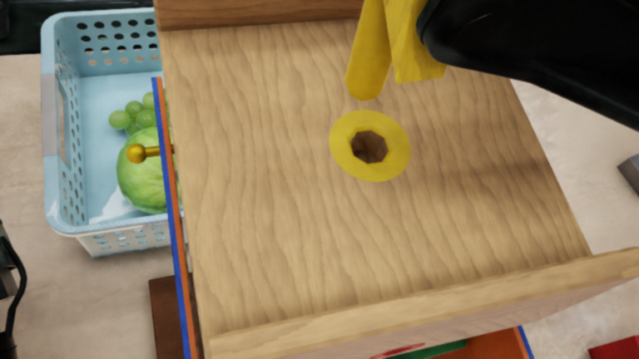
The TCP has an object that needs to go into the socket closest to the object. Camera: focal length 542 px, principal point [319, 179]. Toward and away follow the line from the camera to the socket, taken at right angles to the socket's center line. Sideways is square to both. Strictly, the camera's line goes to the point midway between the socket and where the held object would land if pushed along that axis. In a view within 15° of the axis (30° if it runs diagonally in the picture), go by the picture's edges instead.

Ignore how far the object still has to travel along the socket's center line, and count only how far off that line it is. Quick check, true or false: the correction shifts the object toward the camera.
True

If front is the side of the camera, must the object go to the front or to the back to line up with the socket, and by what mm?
To the front, 4.8 mm.

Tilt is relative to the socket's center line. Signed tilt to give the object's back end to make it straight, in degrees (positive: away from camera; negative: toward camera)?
-2°

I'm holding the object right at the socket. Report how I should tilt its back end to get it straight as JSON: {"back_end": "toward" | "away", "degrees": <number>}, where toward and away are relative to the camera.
{"back_end": "toward", "degrees": 2}

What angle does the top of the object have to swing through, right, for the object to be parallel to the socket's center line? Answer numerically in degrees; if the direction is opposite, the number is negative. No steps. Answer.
3

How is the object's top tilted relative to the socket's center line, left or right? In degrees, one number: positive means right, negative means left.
-3

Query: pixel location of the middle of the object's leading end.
[362, 89]

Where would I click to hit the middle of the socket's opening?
[370, 144]

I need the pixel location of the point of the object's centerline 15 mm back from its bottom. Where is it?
[374, 50]

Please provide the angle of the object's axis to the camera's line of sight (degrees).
42

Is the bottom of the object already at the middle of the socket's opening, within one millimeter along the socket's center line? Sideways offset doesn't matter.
No

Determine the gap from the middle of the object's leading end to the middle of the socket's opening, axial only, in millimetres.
15.2

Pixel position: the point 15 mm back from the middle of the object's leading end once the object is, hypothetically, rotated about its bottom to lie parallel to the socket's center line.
[376, 53]

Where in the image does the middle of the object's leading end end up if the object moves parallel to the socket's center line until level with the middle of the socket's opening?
[350, 120]
